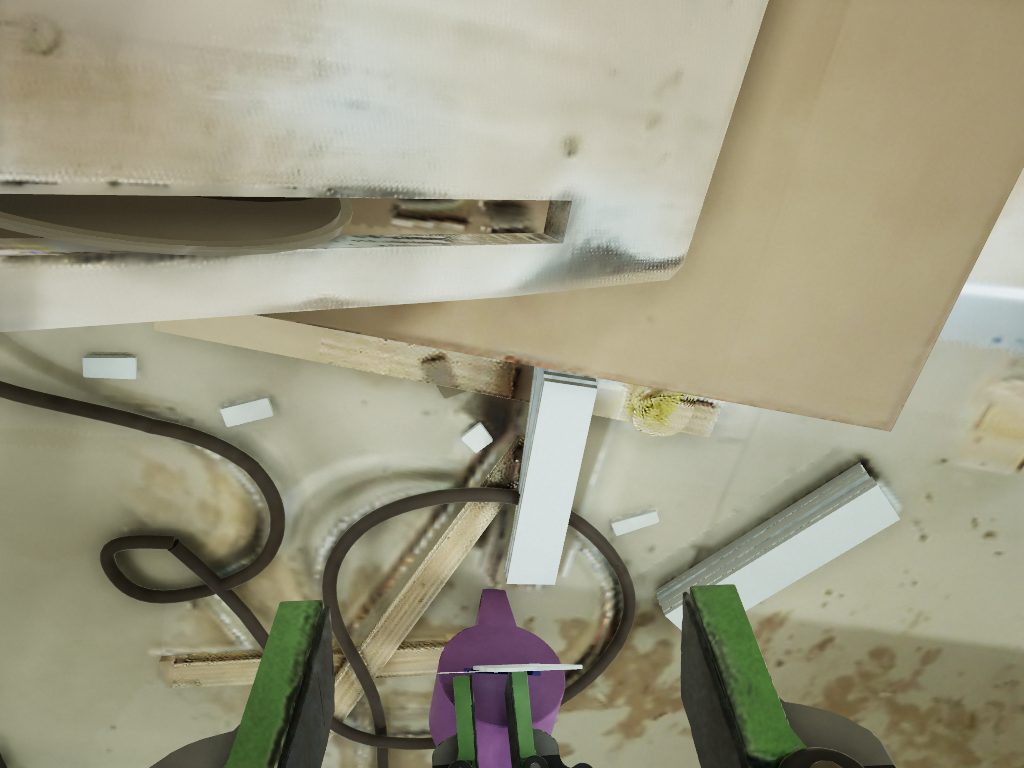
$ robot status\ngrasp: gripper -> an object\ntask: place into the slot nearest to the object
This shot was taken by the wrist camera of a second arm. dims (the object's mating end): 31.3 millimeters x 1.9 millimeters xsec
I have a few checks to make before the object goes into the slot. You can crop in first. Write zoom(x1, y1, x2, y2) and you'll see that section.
zoom(380, 440, 700, 760)
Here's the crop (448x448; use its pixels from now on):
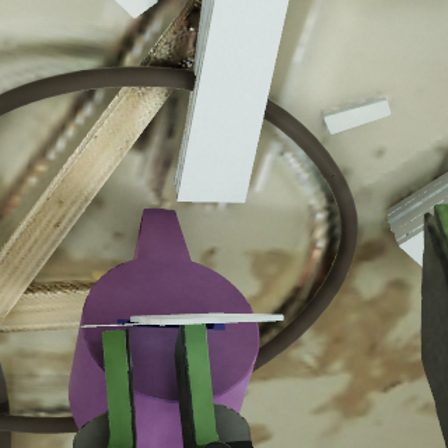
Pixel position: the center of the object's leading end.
(172, 317)
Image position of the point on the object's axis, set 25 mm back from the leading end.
(179, 317)
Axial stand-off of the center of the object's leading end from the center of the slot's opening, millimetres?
1.8 mm
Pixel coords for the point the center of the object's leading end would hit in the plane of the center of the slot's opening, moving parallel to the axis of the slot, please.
(172, 320)
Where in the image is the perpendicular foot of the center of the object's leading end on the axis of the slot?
(172, 321)
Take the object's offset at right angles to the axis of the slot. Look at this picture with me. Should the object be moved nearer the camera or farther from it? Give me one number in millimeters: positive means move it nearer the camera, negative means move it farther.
+1.8 mm
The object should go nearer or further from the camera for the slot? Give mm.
Nearer, 1.8 mm.
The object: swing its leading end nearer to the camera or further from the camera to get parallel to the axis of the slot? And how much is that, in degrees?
40° nearer
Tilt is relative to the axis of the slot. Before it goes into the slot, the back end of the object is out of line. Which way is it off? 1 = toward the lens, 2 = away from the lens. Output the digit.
1
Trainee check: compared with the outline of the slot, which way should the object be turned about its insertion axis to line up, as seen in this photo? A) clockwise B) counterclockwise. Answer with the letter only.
A
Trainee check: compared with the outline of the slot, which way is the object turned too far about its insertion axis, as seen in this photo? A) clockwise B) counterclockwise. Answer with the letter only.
B
